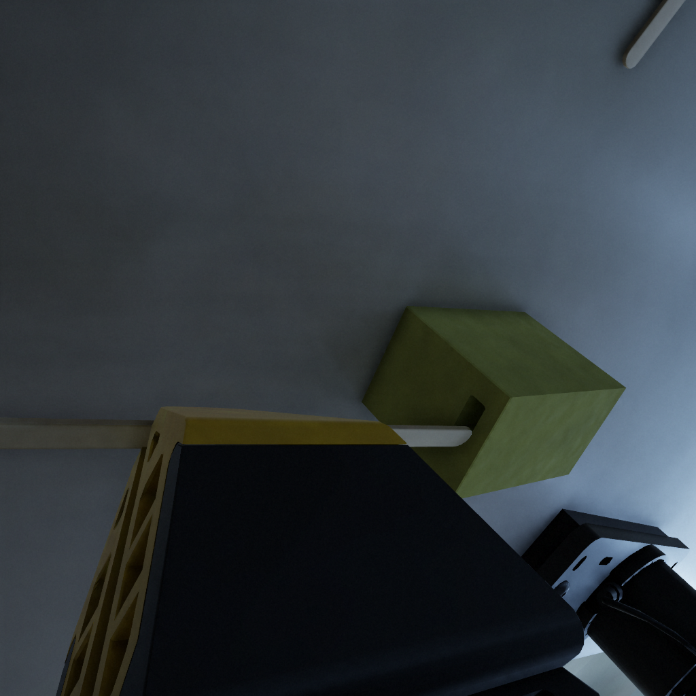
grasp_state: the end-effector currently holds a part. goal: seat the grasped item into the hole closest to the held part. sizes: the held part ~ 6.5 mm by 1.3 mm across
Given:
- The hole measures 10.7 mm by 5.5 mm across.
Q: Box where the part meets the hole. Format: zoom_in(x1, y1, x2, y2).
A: zoom_in(390, 350, 530, 490)
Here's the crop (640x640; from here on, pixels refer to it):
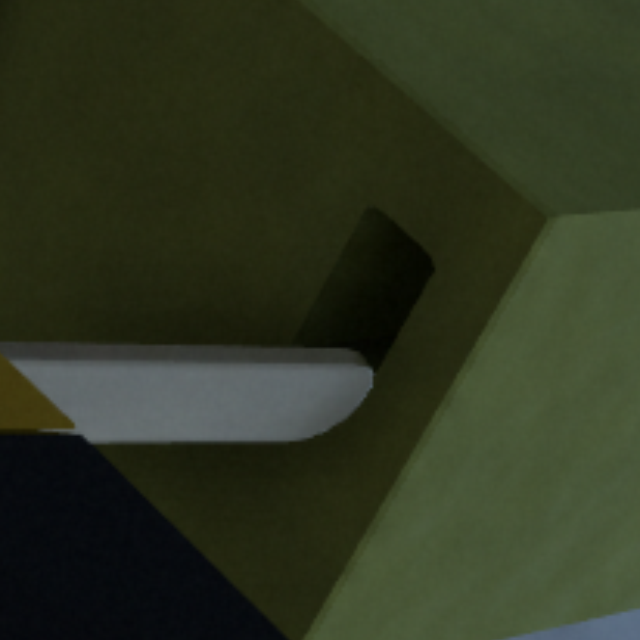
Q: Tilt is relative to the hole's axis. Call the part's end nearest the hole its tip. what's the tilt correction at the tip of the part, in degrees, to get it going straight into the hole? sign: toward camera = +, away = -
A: -3°
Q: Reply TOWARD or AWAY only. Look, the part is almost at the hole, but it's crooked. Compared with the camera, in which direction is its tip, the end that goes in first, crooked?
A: TOWARD
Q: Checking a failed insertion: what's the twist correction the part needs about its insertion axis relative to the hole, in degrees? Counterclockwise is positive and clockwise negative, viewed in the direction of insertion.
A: 10°
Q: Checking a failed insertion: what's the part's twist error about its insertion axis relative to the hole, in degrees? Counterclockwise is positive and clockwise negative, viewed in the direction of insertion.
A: -10°
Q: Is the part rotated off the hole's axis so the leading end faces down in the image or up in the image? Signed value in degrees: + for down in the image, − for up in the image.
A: 5
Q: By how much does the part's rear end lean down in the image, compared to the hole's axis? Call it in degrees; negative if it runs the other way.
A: -5
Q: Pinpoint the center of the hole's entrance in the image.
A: (360, 309)
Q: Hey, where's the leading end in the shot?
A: (356, 395)
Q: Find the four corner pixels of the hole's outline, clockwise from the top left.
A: (370, 199), (439, 262), (350, 418), (285, 354)
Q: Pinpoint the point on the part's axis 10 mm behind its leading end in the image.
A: (222, 394)
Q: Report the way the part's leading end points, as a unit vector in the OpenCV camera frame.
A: [0.80, 0.08, 0.60]
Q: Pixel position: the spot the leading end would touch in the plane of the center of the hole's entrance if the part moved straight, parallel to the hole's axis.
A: (370, 393)
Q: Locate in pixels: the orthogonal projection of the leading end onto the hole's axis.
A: (346, 311)
